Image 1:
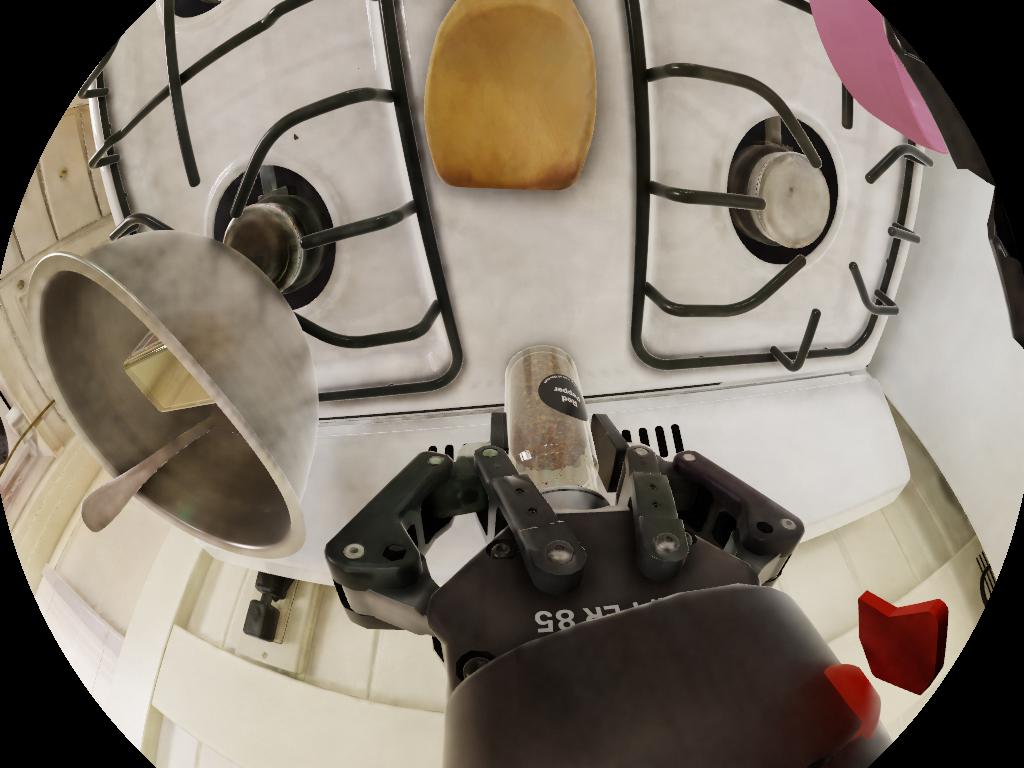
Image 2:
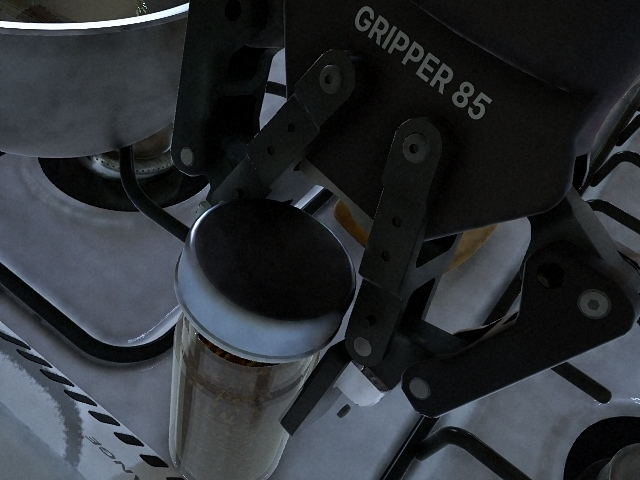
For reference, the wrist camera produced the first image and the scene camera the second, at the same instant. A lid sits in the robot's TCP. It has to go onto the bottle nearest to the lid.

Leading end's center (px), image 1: (557, 523)
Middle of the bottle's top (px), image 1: (554, 504)
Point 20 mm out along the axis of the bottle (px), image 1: (557, 546)
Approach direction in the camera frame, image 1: [0.00, -0.62, 0.78]
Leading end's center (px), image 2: (260, 290)
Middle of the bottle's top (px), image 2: (255, 309)
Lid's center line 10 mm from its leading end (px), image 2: (271, 265)
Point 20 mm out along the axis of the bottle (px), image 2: (264, 265)
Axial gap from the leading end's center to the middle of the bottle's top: 10 mm
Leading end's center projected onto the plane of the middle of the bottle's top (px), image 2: (256, 310)
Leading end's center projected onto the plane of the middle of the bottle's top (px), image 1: (555, 504)

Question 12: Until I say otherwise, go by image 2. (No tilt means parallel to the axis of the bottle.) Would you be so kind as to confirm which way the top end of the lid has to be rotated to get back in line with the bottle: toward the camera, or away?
Toward

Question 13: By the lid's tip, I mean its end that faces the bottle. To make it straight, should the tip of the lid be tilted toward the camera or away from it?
The tip should be tilted 7° away from the camera.

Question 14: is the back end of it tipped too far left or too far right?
right

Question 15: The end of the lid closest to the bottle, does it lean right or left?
It leans left.
